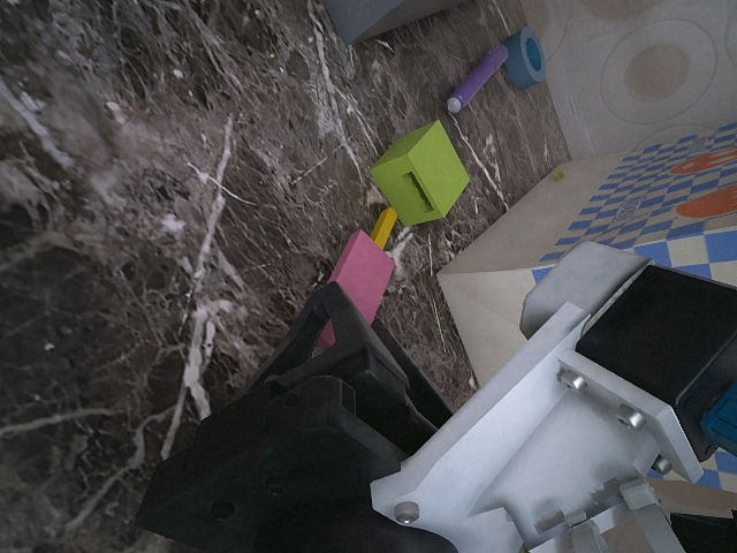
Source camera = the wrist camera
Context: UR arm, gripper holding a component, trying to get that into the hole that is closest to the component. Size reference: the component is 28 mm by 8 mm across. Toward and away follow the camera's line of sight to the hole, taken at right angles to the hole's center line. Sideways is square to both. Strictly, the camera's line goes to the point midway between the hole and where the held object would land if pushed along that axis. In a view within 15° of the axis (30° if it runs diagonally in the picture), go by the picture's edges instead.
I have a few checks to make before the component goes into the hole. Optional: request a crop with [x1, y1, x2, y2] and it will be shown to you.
[240, 90, 470, 320]
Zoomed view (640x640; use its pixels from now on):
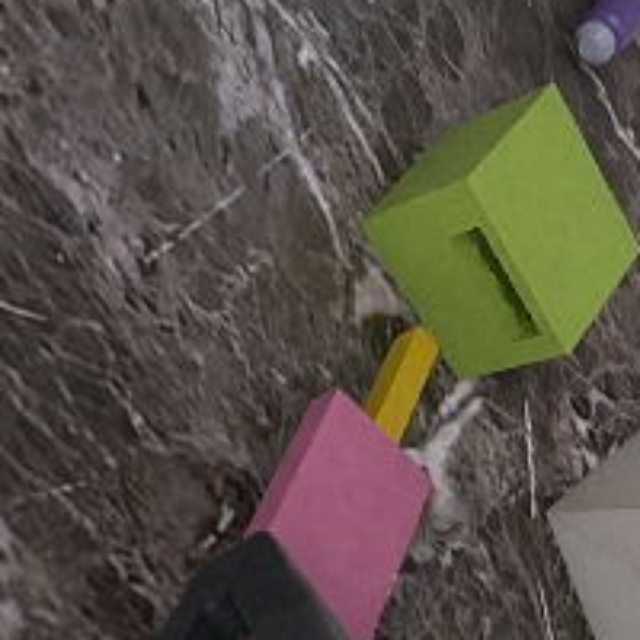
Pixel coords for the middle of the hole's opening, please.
(495, 286)
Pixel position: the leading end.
(420, 335)
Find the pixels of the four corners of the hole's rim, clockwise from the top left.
(448, 237), (478, 226), (542, 335), (511, 343)
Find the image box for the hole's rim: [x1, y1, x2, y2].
[448, 226, 542, 343]
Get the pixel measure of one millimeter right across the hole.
4.5
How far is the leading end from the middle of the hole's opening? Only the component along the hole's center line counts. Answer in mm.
23.9 mm
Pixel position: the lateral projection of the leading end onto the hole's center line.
(446, 349)
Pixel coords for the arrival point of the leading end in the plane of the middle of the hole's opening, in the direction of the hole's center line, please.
(471, 273)
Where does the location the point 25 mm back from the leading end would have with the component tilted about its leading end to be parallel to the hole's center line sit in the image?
(361, 407)
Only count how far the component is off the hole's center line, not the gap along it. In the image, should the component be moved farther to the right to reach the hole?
Yes
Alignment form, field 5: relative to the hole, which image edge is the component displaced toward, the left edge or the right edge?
Left edge
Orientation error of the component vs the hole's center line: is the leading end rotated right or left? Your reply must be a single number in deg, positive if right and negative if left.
-11.1
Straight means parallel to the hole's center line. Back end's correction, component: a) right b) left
b
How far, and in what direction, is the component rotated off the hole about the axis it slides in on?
5.8 degrees counterclockwise
